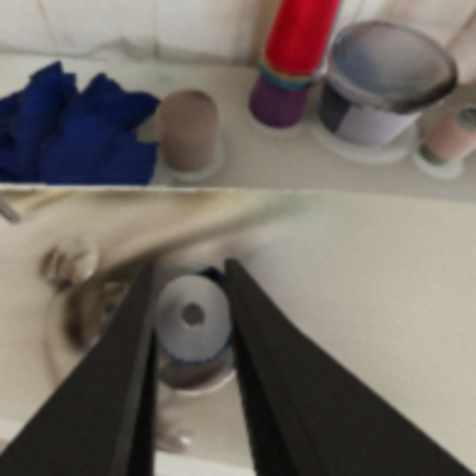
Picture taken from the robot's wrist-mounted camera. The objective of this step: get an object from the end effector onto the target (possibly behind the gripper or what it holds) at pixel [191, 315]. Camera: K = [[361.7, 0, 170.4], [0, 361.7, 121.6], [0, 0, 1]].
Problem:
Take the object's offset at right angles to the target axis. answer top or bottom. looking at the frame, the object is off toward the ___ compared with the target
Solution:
bottom
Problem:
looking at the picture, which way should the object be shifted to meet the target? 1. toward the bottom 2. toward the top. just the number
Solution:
2
